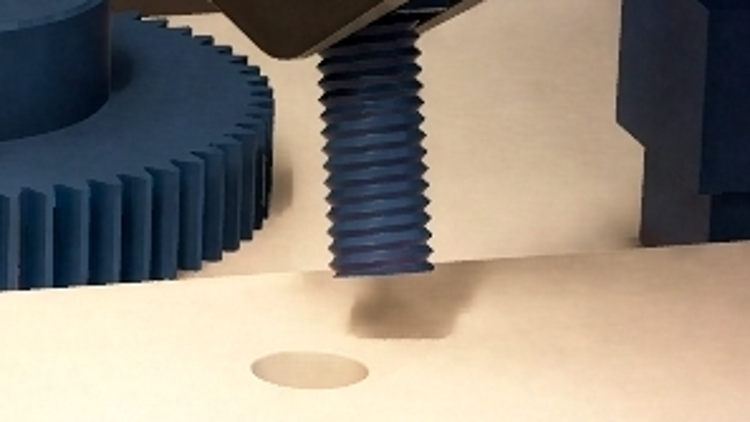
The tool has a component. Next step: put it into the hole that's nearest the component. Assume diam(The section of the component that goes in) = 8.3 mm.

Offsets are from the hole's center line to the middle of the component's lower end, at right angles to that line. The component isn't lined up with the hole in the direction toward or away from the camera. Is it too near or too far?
Too far

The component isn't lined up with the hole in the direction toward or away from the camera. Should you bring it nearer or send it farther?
Nearer

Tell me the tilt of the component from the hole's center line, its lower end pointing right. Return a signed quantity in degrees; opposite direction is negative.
+6

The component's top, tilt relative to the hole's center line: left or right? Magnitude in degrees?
6° left

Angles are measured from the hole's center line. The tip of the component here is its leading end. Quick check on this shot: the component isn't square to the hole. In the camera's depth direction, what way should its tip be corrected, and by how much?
Away from the camera, 17°

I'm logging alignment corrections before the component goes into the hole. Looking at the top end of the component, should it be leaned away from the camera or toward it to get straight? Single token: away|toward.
toward

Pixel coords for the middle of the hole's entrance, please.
(309, 368)

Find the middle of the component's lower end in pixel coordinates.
(381, 273)

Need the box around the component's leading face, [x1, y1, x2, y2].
[328, 270, 434, 277]

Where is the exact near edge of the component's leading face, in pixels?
(380, 275)

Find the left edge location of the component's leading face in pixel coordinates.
(328, 277)

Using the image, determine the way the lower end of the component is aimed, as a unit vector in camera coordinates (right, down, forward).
[0.06, 1.00, 0.06]

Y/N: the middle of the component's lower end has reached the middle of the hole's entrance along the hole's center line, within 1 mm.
no

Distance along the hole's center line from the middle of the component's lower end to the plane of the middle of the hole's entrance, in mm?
5.8 mm

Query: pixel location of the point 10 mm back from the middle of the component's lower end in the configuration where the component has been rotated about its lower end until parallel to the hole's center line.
(386, 151)

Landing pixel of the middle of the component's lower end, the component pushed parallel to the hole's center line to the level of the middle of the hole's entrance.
(378, 343)
